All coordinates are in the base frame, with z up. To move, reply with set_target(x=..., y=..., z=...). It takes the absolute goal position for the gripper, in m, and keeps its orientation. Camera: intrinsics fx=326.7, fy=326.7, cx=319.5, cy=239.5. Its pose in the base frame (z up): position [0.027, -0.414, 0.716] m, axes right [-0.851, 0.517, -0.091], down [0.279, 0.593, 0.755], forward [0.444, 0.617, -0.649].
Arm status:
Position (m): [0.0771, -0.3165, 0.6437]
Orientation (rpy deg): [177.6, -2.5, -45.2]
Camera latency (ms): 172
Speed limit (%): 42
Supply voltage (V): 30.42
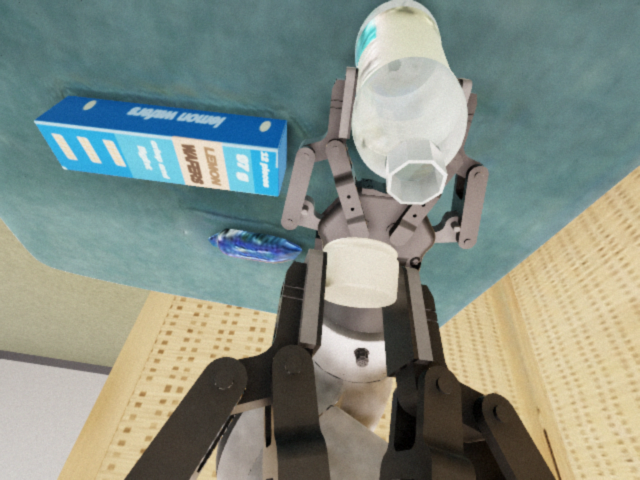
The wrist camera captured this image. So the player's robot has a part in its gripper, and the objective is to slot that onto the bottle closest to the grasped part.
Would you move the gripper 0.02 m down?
set_target(x=0.0771, y=-0.3165, z=0.6237)
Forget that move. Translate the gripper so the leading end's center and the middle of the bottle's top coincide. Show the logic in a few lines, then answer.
Now at [0.0771, -0.3165, 0.6437]
Move by [-0.0264, -0.0003, -0.0292]
x: 0.0771 - 0.0264 = 0.0507
y: -0.3165 - 0.0003 = -0.3168
z: 0.6437 - 0.0292 = 0.6145
=> set_target(x=0.0507, y=-0.3168, z=0.6145)
